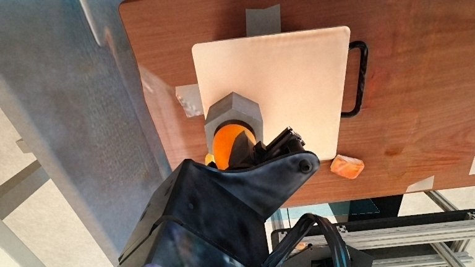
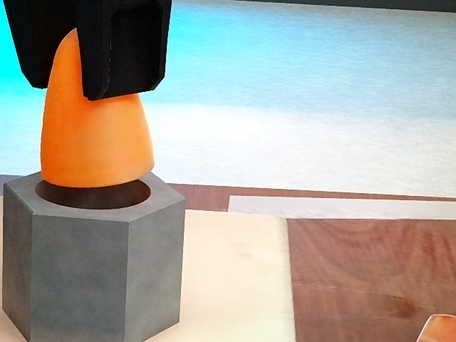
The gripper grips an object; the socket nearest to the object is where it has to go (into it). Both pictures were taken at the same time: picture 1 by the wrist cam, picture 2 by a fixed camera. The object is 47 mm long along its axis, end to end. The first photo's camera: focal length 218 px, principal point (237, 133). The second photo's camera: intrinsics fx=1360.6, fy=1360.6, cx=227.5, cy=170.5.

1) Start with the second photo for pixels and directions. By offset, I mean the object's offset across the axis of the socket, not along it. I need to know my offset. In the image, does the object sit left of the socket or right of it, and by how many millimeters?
Right of it, 1.4 mm
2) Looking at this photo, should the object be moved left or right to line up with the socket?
It should be moved left.
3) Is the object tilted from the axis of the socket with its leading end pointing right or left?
right
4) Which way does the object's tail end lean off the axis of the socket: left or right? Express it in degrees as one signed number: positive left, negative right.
7
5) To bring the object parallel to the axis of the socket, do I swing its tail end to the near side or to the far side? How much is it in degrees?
1 degree to the near side
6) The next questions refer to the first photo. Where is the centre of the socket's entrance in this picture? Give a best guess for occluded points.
(234, 138)
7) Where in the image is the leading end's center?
(234, 143)
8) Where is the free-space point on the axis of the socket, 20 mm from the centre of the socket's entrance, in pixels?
(234, 150)
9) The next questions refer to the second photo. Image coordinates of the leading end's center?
(99, 170)
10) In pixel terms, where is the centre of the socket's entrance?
(94, 189)
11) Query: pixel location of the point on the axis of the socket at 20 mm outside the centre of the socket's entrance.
(96, 129)
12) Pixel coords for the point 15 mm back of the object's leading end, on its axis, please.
(95, 125)
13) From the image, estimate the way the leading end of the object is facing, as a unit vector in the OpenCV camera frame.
[0.06, 0.95, 0.30]
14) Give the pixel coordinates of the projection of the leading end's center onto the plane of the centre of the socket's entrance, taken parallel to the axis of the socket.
(98, 190)
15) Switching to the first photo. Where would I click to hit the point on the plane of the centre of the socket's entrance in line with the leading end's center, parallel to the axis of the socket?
(234, 139)
